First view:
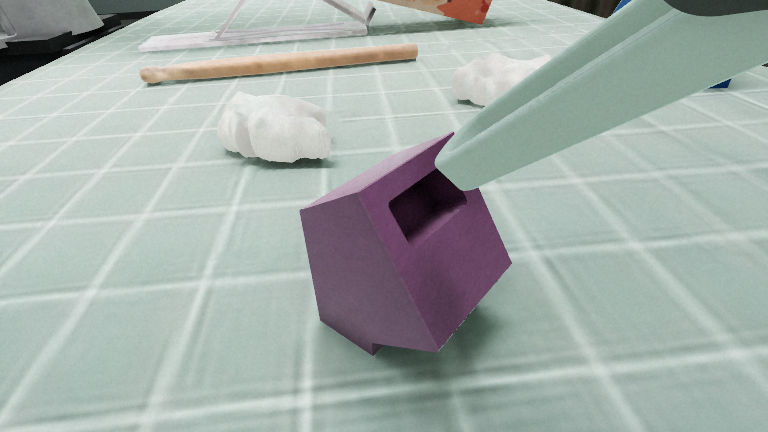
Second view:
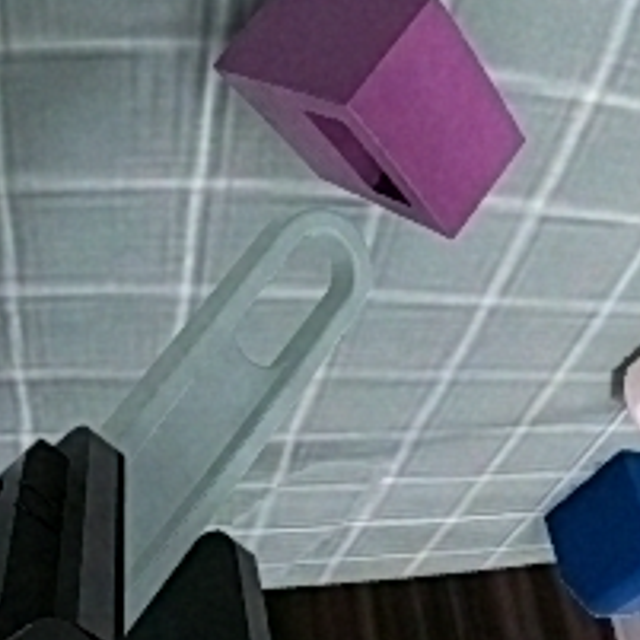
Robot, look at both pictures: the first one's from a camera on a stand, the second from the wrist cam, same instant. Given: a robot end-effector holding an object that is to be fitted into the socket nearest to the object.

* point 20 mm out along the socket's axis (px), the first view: x=501, y=187
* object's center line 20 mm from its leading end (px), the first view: x=524, y=119
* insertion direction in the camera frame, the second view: [0.61, -0.78, -0.16]
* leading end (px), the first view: x=455, y=159
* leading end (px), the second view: x=346, y=226
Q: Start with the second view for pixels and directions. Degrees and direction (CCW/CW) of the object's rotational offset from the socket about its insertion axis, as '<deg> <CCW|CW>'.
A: 14 CCW
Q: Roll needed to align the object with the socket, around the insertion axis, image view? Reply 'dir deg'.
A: cw 14
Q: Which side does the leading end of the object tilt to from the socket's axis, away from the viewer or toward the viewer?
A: away
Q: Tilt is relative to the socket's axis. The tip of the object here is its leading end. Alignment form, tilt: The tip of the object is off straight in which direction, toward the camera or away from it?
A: The tip is off straight by 13° away from the camera.
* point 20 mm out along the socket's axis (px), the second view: x=290, y=245
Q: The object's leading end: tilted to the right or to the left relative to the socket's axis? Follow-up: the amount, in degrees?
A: 1° left
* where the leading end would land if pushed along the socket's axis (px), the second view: x=389, y=170
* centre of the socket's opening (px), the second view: x=358, y=158
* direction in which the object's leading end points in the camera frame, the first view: [-0.45, 0.23, 0.87]
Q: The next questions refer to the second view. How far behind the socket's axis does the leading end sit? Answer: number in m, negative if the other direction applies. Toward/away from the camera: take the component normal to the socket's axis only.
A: -0.007
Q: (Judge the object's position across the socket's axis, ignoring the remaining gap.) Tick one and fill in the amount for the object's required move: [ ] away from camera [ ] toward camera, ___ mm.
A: Away from camera, 7 mm
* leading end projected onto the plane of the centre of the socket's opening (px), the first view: x=415, y=172
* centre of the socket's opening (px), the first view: x=431, y=203
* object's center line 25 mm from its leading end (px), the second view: x=258, y=341
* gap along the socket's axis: 0.012 m
